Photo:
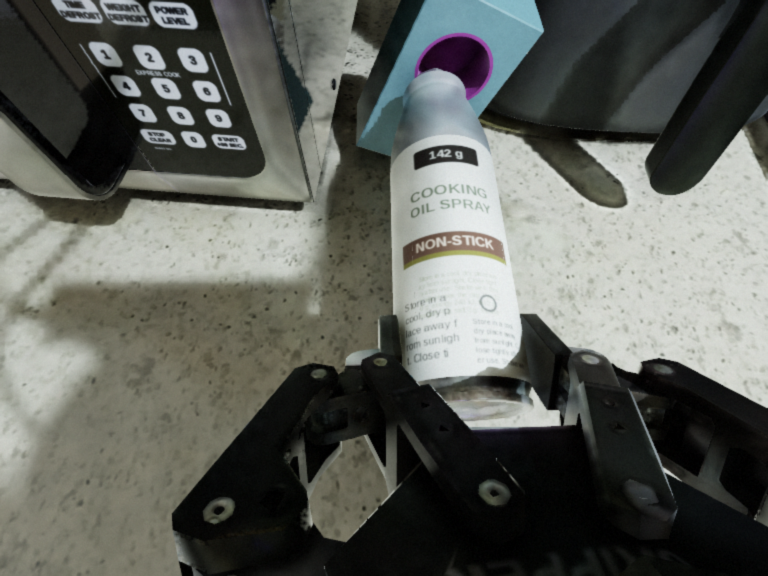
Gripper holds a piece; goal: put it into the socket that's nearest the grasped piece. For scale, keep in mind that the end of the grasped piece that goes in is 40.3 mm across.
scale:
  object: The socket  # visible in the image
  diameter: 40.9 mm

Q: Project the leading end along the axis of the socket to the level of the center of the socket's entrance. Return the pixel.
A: [432, 84]
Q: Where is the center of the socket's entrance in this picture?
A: [453, 72]
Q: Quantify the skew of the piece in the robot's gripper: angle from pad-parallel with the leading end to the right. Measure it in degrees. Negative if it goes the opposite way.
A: 0
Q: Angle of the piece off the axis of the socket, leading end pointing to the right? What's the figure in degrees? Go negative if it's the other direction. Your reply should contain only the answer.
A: 0
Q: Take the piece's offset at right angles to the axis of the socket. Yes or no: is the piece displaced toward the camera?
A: No
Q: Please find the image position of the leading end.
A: [432, 87]
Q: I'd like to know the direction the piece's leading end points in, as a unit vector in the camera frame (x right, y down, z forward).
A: [-0.01, -0.90, 0.44]
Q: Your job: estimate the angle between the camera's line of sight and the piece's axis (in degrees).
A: 37 degrees
